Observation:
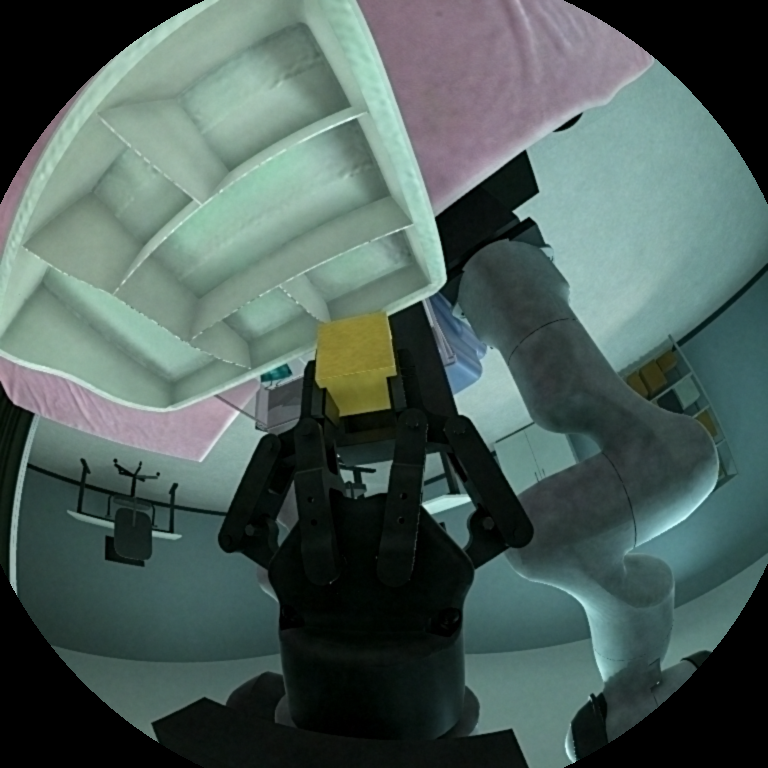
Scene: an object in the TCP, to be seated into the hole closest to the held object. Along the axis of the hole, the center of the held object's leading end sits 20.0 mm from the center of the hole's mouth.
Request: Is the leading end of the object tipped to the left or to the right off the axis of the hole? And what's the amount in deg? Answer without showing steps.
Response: 5° right
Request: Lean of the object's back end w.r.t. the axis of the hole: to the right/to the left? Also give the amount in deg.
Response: 5° left
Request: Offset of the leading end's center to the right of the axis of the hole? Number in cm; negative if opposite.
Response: 0.0
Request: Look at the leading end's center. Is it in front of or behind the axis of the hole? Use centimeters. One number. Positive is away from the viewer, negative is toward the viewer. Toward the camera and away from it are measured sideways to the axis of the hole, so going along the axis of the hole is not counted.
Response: 0.0
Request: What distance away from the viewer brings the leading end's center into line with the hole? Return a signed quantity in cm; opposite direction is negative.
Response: 0.0
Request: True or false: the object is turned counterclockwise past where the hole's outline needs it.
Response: False
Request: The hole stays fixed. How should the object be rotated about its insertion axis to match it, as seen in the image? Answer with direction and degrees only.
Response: counterclockwise 2 degrees
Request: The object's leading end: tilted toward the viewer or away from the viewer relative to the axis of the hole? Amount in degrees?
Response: 2° toward
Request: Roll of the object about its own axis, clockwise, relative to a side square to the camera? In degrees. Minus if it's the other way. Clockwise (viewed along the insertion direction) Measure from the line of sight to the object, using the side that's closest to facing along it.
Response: 13
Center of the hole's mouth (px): (372,401)
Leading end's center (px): (367,384)
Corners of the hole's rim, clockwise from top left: (341,381), (397,373), (407,424), (345,433)
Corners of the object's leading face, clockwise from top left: (337,365), (395,354), (403,406), (337,417)
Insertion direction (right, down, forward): [0.07, 0.54, 0.84]
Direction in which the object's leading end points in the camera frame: [0.15, 0.54, 0.83]
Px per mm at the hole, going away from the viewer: 1.4
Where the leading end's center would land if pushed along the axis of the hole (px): (371,401)
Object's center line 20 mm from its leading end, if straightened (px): (363,362)
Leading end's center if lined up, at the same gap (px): (368,384)
